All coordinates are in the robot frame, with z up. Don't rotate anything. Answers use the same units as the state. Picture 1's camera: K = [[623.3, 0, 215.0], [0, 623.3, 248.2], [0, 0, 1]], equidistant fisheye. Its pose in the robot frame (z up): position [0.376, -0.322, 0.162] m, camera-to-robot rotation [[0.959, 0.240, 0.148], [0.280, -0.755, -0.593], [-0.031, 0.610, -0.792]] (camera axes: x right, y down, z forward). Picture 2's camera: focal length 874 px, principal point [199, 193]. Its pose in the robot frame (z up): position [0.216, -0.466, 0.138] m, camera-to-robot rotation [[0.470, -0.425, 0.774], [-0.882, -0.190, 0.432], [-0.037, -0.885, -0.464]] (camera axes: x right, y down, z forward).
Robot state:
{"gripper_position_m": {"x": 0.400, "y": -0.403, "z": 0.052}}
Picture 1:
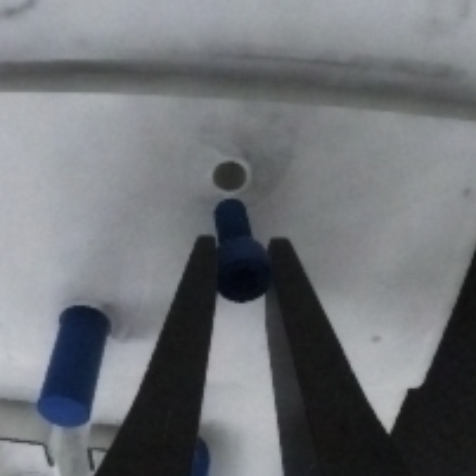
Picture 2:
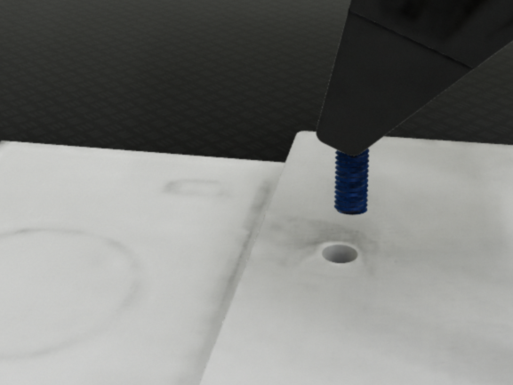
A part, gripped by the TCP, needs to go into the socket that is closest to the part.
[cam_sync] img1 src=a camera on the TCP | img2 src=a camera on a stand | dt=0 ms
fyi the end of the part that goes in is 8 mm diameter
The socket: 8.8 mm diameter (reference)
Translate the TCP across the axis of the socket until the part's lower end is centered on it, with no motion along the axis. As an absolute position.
{"x": 0.399, "y": -0.401, "z": 0.052}

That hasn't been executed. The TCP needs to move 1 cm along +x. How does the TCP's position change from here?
{"x": 0.010, "y": 0.000, "z": 0.000}
